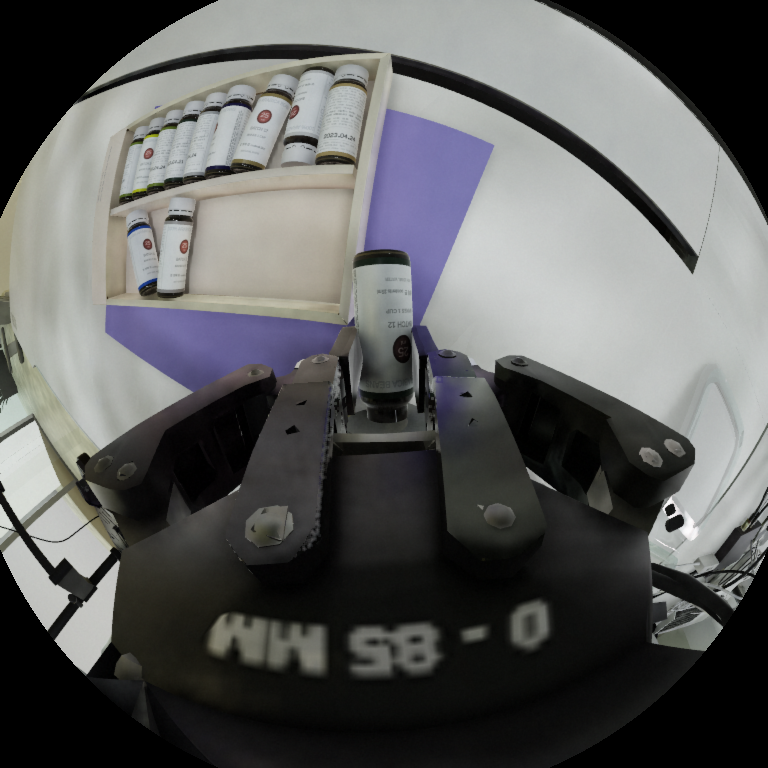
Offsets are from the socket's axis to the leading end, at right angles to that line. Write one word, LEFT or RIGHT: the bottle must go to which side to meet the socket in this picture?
LEFT

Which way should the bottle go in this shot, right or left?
It should go left.

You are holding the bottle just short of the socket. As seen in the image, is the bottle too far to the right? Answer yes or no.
Yes

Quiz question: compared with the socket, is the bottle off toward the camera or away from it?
Away from it

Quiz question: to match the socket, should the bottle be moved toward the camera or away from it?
Toward it

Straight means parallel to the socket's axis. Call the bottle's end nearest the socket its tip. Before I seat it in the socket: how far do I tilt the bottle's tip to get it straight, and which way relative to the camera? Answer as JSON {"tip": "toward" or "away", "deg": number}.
{"tip": "away", "deg": 6}
